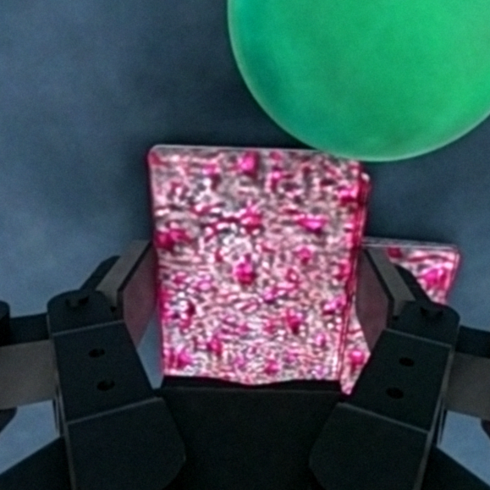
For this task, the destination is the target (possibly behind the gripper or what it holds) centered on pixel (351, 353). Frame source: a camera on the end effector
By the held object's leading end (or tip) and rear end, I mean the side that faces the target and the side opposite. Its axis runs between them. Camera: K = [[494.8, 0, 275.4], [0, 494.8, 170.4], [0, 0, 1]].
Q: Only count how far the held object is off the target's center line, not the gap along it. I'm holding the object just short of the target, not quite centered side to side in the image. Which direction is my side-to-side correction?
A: Rightward.
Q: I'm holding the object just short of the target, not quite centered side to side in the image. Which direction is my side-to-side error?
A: Leftward.
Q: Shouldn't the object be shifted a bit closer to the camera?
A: No
